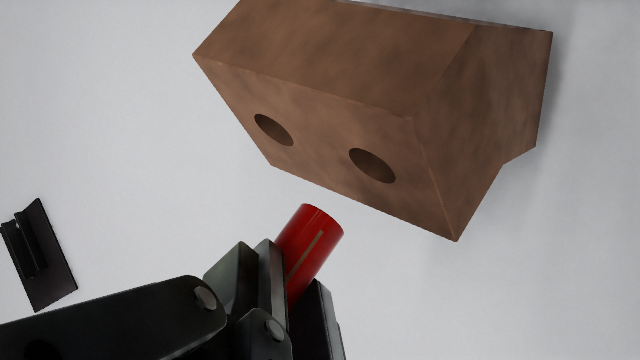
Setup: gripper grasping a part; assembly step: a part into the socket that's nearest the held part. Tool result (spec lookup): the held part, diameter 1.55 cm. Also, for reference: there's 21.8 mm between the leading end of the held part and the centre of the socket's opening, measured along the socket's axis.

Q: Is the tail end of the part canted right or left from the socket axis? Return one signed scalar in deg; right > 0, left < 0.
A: -1

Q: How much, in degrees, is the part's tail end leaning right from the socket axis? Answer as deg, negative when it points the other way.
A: -1

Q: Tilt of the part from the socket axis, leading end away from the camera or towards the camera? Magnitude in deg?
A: Away, 1 degree

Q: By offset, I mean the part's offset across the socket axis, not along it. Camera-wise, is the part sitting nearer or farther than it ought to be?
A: farther

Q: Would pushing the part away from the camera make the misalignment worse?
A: Yes

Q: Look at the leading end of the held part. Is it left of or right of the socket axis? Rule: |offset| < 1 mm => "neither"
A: Left
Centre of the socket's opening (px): (371, 166)
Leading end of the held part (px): (322, 219)
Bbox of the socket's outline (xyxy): [348, 148, 395, 183]
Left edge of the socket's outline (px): (349, 150)
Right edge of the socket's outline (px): (394, 181)
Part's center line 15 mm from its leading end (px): (293, 260)
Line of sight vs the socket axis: 68 degrees
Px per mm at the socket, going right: 3.3
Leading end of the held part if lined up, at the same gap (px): (332, 223)
